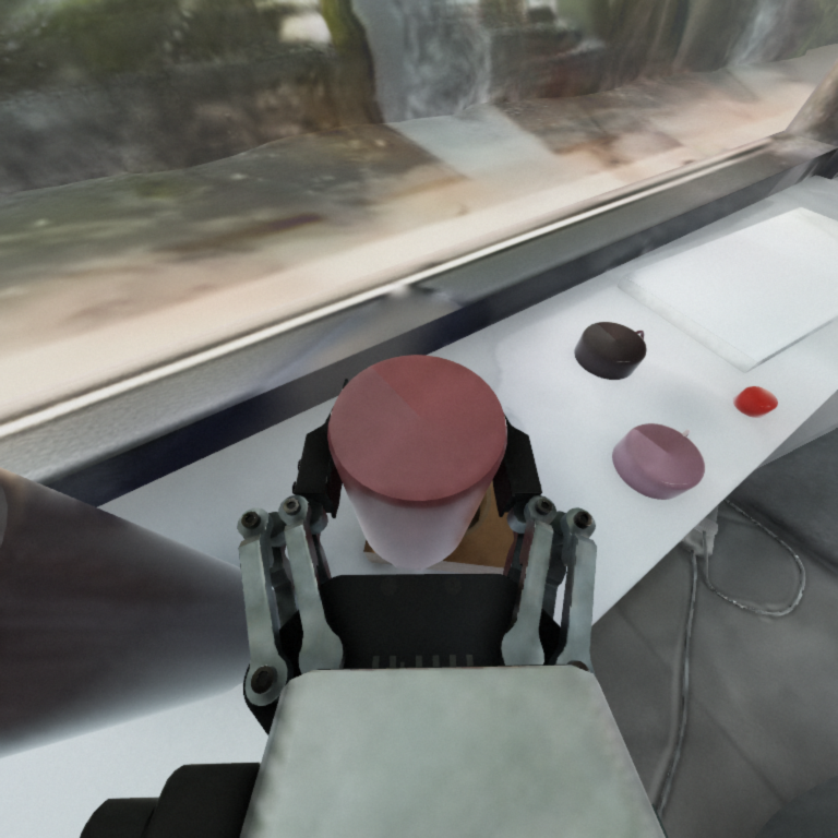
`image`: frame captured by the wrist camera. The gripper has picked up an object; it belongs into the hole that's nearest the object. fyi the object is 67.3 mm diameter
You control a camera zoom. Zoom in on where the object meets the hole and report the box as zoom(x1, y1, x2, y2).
zoom(260, 330, 600, 670)
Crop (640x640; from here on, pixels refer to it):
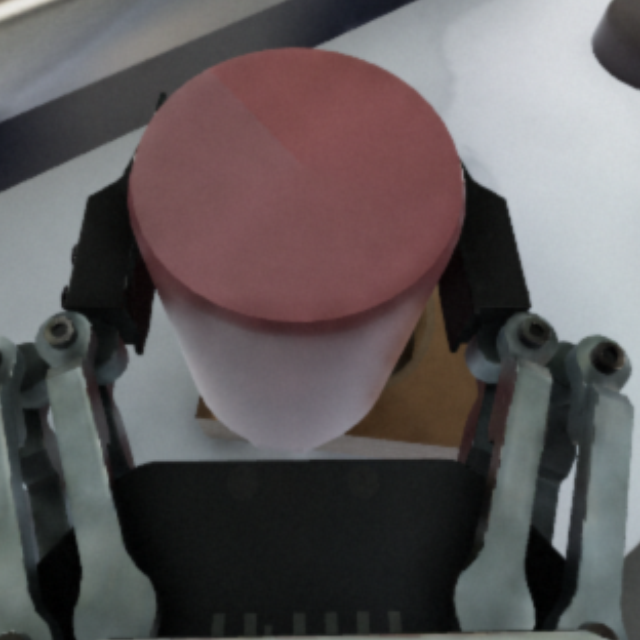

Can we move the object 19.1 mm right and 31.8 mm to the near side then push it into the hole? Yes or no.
No. That move goes the wrong way. Shift the object 19.1 mm right and 31.8 mm to the far side. Then slide it straight in.

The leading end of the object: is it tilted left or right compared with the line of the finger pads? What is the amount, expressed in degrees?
0°

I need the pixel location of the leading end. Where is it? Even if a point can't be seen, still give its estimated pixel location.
(289, 365)

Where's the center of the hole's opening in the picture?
(345, 305)

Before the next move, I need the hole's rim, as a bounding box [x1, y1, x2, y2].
[264, 233, 427, 387]

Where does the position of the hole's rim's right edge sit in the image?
(427, 315)

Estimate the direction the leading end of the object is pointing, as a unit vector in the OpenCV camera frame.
[-0.02, 0.57, 0.82]

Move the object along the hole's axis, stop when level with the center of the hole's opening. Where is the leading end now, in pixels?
(290, 375)

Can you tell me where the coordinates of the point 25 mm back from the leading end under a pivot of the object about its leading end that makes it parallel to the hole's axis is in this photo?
(289, 343)

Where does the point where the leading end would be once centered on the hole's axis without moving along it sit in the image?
(347, 292)
